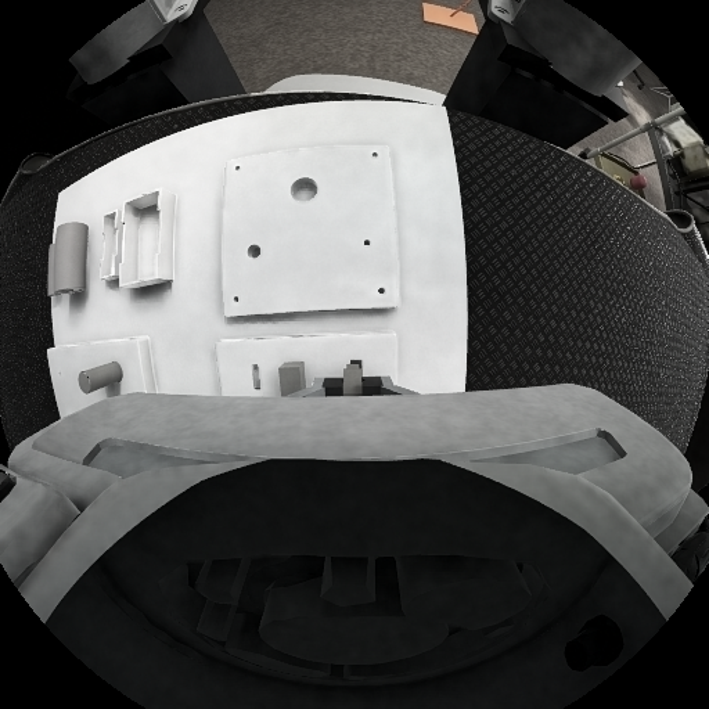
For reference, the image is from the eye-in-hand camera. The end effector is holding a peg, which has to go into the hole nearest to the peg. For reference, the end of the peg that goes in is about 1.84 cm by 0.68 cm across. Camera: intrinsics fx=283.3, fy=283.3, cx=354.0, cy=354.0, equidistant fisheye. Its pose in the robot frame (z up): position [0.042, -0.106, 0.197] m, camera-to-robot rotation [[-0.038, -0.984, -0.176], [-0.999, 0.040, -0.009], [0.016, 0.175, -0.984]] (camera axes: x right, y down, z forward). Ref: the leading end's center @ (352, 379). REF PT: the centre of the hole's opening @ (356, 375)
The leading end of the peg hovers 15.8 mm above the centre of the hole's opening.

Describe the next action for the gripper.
Swing the peg's back end 10° up in the image, pivoting on its leading end. Roll it 3° counterclockwise, as seen from its back end. Move the peg 2 mm right and 2 mm down in the image. Then guide it straight in.
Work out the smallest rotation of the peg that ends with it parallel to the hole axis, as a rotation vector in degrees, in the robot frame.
[0, 10, 0]
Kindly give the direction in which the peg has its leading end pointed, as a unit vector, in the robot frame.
[0.18, -0.01, -0.98]
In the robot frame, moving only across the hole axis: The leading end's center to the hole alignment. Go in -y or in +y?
-y
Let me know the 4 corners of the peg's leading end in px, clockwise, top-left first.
(346, 364), (358, 364), (358, 393), (346, 393)
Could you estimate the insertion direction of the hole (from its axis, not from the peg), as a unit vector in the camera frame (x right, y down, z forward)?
[-0.02, -0.18, 0.98]
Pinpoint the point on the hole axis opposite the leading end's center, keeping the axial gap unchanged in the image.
(357, 382)
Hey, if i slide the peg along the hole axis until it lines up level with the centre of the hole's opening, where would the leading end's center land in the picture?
(352, 372)
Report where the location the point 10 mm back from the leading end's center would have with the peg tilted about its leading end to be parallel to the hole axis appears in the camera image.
(352, 384)
